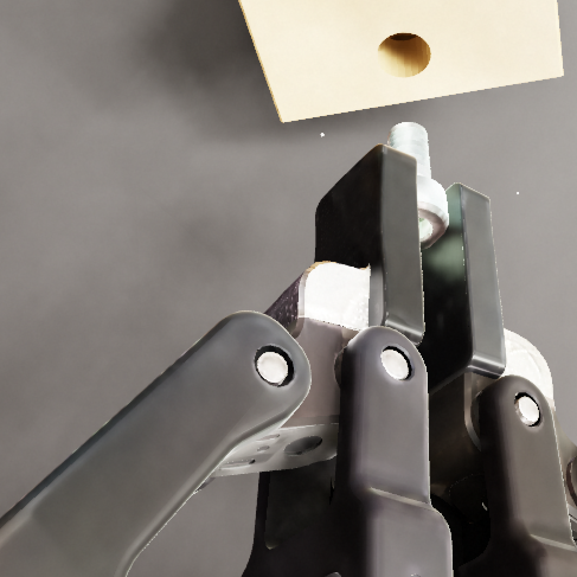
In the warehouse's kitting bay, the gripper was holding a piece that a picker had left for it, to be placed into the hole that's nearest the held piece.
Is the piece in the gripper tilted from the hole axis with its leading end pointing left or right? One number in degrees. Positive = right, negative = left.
-1
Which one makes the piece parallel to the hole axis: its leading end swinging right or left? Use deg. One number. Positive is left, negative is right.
-1
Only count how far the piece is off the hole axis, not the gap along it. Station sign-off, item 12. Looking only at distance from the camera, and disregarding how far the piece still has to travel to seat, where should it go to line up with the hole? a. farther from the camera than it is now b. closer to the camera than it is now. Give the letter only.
b
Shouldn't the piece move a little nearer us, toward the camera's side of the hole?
Yes
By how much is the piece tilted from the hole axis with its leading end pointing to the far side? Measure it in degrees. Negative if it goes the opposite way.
-2
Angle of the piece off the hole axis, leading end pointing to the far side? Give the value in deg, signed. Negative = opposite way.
-2
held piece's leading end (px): (407, 137)
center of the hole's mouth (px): (403, 55)
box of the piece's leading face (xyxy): [387, 122, 427, 151]
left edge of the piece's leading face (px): (387, 138)
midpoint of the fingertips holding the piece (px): (401, 195)
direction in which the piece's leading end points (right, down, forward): [-0.03, -0.68, 0.74]
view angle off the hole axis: 35 degrees
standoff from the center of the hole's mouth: 21.9 mm
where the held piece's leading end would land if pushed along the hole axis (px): (404, 69)
